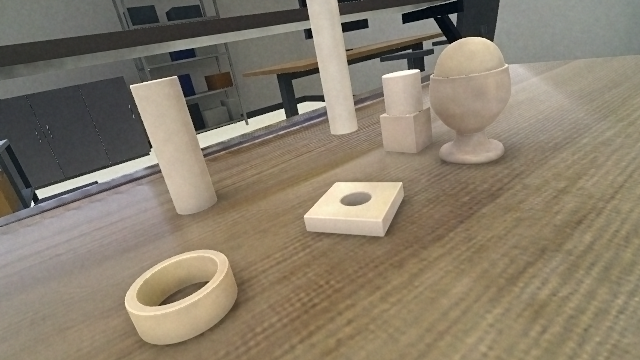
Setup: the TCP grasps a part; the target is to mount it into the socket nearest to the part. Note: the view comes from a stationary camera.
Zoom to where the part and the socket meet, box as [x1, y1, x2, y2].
[230, 10, 470, 250]
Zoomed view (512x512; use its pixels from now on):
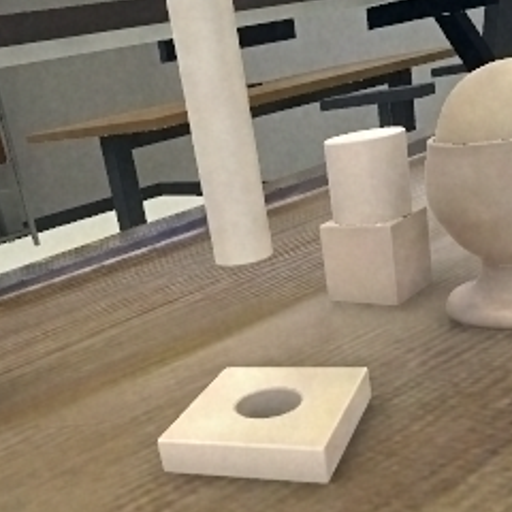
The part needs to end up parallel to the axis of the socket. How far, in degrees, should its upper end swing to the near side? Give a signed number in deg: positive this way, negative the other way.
1
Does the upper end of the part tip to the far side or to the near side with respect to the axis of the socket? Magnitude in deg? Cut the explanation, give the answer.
1° to the far side
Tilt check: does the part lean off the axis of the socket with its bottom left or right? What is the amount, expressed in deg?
0°
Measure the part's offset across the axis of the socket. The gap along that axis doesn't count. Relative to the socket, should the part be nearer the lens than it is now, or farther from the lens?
Nearer
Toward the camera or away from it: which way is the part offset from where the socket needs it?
Away
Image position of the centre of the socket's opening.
(268, 402)
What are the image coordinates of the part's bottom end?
(244, 258)
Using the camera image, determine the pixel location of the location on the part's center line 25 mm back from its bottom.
(226, 159)
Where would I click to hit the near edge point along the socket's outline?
(270, 416)
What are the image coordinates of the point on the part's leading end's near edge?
(245, 264)
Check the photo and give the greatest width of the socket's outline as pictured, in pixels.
66
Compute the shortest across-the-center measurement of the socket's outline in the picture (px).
28
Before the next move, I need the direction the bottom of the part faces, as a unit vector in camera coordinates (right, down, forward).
[0.20, 0.92, 0.34]
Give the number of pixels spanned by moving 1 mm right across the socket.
3.9
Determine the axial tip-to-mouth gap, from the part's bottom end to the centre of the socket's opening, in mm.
35.9
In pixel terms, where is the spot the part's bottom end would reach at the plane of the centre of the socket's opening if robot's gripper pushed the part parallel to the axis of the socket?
(265, 384)
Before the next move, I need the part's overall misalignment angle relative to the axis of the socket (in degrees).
1
